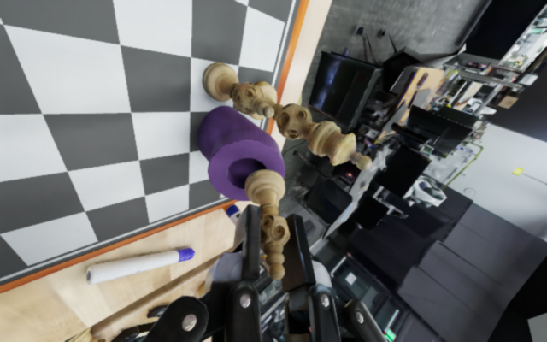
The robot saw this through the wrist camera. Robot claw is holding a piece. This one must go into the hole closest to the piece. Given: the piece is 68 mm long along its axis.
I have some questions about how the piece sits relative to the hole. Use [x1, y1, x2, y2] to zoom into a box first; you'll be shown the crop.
[190, 130, 360, 300]
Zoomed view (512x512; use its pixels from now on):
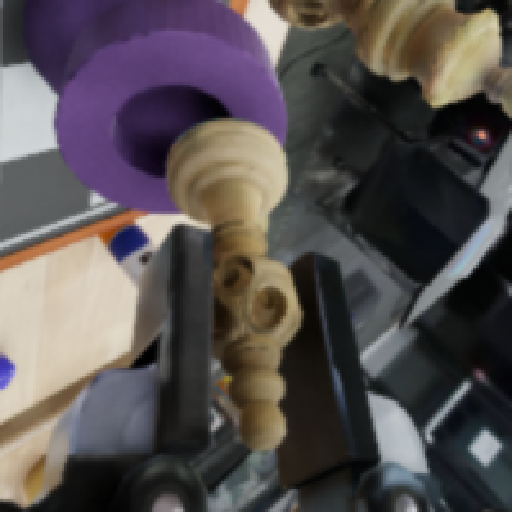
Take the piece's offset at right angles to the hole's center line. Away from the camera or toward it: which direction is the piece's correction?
Toward the camera.
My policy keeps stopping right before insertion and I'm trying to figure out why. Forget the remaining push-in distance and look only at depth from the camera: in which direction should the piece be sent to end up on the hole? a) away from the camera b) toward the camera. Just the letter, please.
b
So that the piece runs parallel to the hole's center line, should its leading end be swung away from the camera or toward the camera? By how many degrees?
toward, 1°
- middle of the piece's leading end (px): [225, 161]
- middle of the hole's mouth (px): [174, 134]
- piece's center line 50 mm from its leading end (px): [247, 339]
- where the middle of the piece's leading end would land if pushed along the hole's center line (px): [222, 136]
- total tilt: 1°
